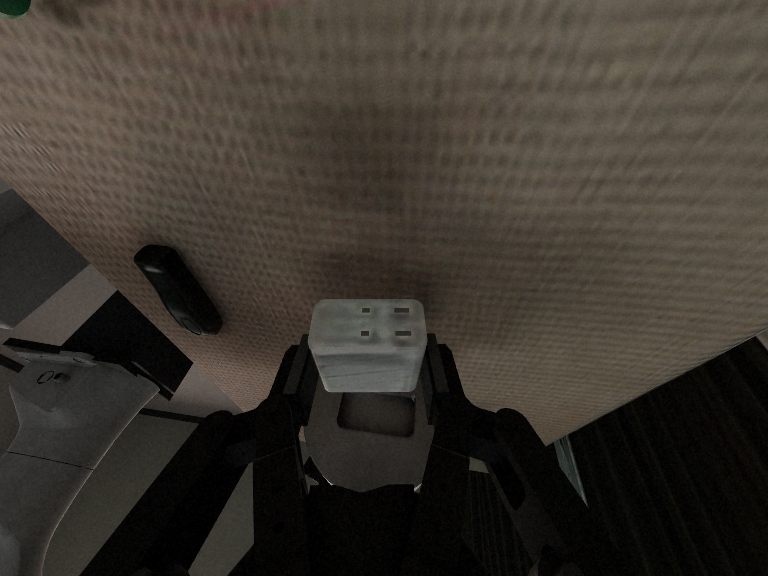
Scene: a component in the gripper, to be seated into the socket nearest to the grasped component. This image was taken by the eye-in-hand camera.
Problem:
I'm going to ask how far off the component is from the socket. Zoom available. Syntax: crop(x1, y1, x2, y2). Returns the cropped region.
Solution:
crop(220, 290, 440, 510)
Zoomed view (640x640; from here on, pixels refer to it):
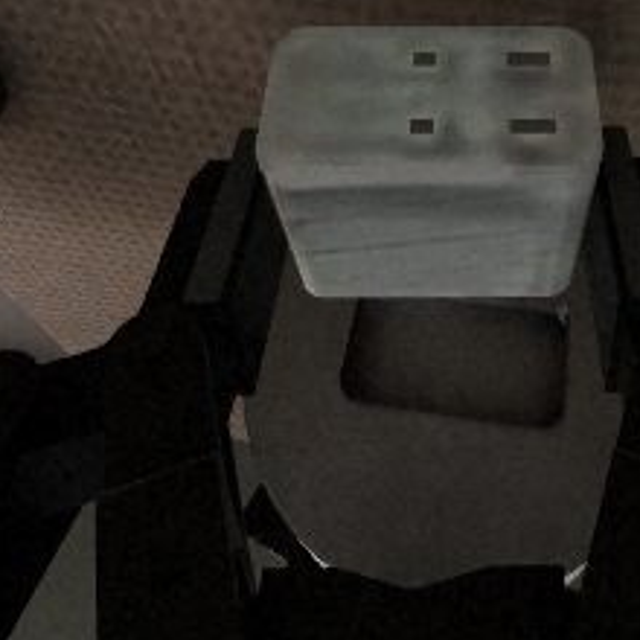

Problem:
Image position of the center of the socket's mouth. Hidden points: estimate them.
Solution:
(457, 348)

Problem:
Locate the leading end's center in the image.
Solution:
(438, 231)

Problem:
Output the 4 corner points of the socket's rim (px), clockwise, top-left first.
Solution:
(363, 272), (570, 300), (563, 432), (334, 399)

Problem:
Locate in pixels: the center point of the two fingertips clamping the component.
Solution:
(434, 178)

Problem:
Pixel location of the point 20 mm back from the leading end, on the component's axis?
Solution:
(435, 183)

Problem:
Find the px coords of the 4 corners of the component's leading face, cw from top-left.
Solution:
(316, 170), (562, 169), (573, 298), (299, 300)

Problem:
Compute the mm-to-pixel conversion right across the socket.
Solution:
3.8

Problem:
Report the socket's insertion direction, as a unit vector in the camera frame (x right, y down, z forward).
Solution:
[-0.02, 0.66, 0.75]

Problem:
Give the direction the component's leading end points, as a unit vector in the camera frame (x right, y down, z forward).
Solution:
[-0.01, 0.65, 0.76]

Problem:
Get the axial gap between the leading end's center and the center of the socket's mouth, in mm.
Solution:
69.2

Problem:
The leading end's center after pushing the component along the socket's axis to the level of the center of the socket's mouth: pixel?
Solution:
(443, 348)

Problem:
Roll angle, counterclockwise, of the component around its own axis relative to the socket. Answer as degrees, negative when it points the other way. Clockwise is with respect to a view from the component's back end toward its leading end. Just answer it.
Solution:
8

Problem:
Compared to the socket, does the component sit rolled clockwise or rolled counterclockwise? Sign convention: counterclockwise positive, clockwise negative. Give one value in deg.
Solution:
8

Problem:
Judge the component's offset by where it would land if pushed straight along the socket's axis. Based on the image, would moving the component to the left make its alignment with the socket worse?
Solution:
Yes

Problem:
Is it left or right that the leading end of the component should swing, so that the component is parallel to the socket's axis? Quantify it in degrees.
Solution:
0°

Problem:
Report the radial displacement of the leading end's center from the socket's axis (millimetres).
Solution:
3.8

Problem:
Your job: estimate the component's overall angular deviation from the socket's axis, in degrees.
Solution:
1
